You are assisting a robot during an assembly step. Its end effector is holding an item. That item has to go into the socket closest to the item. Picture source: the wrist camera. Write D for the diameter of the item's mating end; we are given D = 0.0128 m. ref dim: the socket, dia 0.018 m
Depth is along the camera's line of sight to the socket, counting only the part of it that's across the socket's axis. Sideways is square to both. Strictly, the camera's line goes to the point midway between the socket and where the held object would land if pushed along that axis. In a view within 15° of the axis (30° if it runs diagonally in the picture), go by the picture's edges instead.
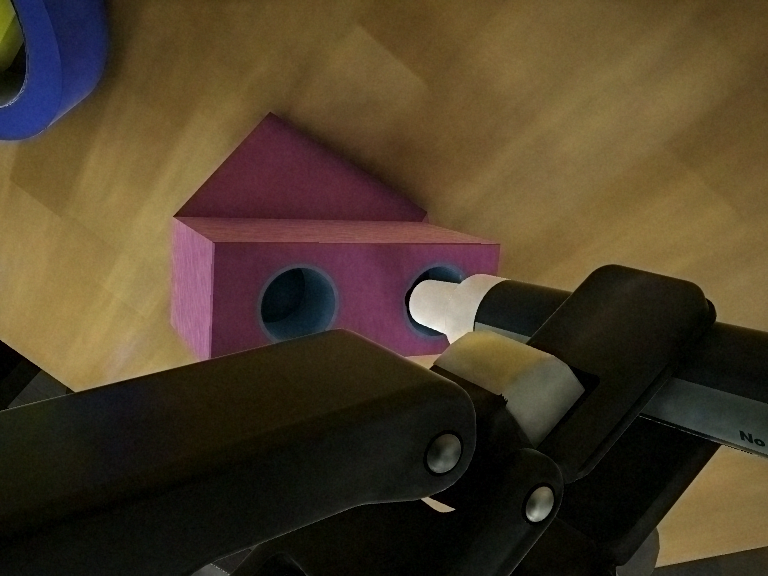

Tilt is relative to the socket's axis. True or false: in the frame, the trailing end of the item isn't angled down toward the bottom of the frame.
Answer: True

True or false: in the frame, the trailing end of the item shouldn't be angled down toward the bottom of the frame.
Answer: False

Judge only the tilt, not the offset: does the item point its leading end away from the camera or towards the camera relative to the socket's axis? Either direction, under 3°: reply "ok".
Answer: Towards

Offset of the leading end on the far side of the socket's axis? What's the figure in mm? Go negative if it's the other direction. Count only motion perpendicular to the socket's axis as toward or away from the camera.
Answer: -12.0

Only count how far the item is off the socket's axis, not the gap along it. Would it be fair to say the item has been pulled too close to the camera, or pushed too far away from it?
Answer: pulled
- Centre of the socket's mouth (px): [438, 301]
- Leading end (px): [410, 297]
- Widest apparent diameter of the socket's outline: 71 px
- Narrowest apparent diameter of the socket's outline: 59 px
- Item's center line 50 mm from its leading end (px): [579, 343]
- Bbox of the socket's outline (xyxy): [406, 266, 468, 335]
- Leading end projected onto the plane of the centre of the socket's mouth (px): [397, 291]
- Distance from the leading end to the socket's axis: 12.2 mm
